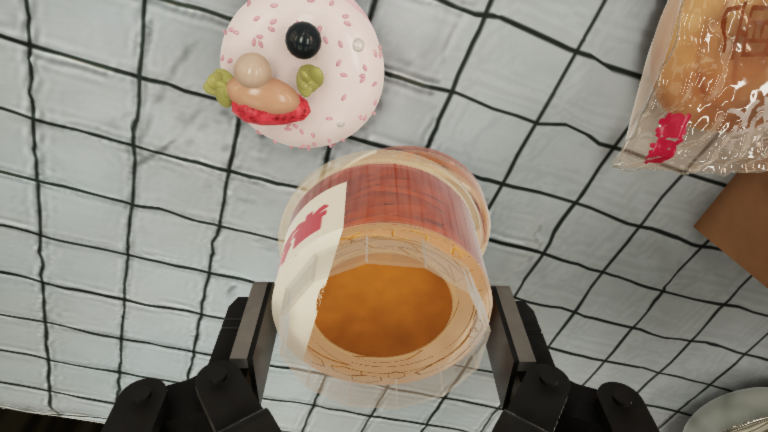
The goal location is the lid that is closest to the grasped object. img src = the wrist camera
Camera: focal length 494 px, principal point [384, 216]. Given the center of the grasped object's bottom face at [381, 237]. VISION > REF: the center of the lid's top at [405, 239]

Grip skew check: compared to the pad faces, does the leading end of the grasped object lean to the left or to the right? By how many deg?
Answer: 0 degrees

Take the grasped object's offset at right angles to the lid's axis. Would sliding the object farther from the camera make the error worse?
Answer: No

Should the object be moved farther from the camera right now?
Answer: Yes

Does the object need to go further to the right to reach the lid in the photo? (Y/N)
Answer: Y

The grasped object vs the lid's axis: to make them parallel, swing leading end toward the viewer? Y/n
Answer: Yes

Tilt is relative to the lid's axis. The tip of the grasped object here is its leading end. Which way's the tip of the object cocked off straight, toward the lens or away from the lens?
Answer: Away

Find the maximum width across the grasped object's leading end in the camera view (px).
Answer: 198

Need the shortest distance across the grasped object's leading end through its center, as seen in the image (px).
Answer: 162

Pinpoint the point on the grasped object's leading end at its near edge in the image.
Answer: [374, 148]

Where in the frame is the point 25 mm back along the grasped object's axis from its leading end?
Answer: [382, 276]

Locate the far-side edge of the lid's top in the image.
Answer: [408, 300]

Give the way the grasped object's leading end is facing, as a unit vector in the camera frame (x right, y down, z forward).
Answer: [-0.02, -0.54, 0.84]

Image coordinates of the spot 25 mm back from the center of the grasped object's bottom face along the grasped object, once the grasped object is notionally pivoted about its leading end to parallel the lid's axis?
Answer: [382, 278]

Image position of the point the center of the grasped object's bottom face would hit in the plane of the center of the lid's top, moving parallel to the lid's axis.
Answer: [381, 231]
